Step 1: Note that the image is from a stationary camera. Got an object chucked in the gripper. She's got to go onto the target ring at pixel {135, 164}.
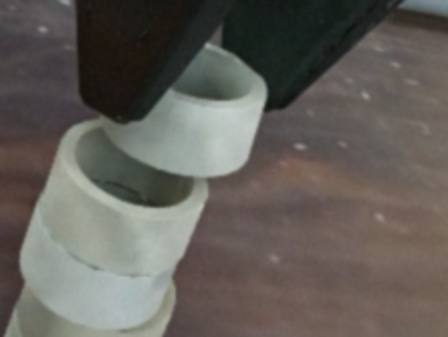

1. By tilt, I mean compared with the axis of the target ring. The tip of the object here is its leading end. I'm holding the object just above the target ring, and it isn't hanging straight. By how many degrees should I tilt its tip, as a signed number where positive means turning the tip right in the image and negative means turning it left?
-4°
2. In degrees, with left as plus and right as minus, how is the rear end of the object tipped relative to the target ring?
+4°
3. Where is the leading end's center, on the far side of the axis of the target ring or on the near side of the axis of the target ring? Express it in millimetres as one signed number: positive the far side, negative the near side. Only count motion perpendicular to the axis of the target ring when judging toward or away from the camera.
5
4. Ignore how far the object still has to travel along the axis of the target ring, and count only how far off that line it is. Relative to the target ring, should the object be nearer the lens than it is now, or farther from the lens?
Nearer
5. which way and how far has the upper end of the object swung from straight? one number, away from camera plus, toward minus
+4°
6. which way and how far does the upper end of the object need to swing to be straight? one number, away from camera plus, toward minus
-4°
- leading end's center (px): [173, 135]
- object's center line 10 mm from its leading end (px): [192, 71]
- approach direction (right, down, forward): [-0.30, 0.89, 0.35]
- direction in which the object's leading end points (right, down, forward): [-0.24, 0.93, 0.28]
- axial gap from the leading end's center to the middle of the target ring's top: 3 mm
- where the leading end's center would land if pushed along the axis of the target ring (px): [166, 154]
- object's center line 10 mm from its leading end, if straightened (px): [196, 75]
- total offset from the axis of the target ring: 6 mm
